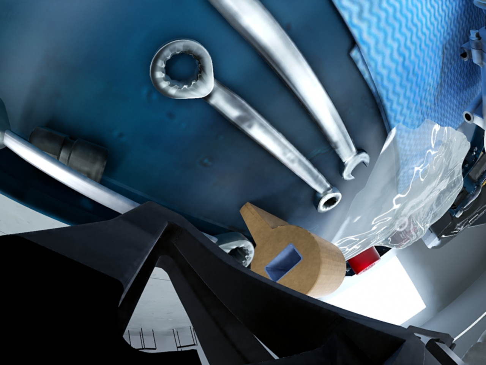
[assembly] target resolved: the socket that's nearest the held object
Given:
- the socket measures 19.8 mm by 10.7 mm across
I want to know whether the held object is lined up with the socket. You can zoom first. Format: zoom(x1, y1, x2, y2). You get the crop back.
zoom(220, 230, 330, 340)
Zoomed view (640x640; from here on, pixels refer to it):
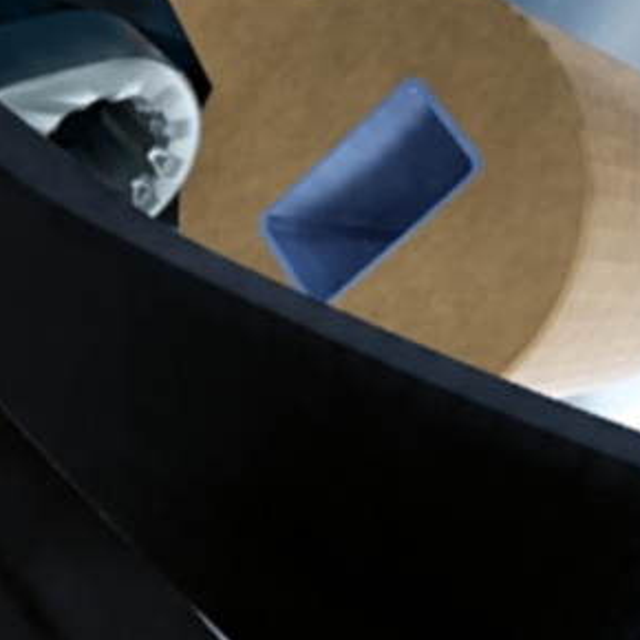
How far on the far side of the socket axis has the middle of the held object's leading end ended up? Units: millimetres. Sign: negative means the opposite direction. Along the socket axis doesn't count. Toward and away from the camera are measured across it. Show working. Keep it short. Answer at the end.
Leading end at [158, 159], socket at [364, 196]
Gap along the axis ≈ 24.1 mm
Pushed straight in, it lands at [321, 190]
Its miss has a component of 43.1 px further from the camera
Scale that way ≈ 9.41 px/mm
Offset = 43.1 / 9.41 = 4.6 mm
=> 4.6
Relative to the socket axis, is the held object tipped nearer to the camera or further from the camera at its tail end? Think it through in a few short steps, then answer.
Leading end at [158, 159]
10 mm back along its center line: [60, 128]
If it were straight, that would be at [71, 140]
The difference has a component of 14.4 px further from the camera
At about 10.16 px/mm, that's 14.4 / 10.16 = 1.4 mm
Its tail end leans asin(1.4 / 10) = 8° that way, so its leading end points nearer to the camera
=> further
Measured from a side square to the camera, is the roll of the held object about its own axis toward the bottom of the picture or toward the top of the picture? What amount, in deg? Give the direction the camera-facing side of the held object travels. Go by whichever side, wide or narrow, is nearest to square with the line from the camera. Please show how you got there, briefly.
Across its leading end, its midline runs from [127, 209] to [191, 107]
Square to the camera, that would run from [140, 218] to [177, 100]
So it's rolled about 21° toward the bottom of the picture
=> down, 21°
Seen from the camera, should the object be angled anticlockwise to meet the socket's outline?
No
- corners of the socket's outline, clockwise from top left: [261, 220], [410, 80], [477, 167], [317, 308]
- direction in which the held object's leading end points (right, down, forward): [0.72, 0.44, 0.54]
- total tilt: 9°
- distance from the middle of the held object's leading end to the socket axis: 4.6 mm
